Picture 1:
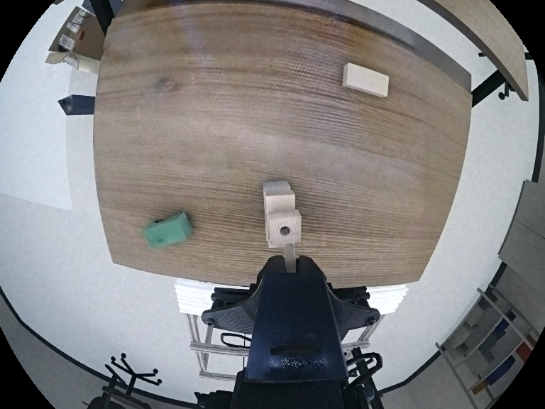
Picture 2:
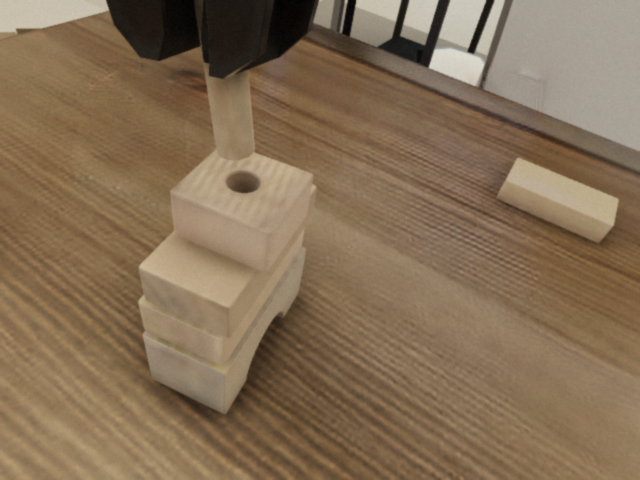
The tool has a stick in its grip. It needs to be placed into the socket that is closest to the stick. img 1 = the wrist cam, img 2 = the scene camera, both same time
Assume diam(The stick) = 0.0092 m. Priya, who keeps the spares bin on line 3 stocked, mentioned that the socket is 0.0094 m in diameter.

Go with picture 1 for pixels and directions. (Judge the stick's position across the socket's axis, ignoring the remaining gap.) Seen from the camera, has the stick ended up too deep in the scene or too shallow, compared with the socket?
Too deep
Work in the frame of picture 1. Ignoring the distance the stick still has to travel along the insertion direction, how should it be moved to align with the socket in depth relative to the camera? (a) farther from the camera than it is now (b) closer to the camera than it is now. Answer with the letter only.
b
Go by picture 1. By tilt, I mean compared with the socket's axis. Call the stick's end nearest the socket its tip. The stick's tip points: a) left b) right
b
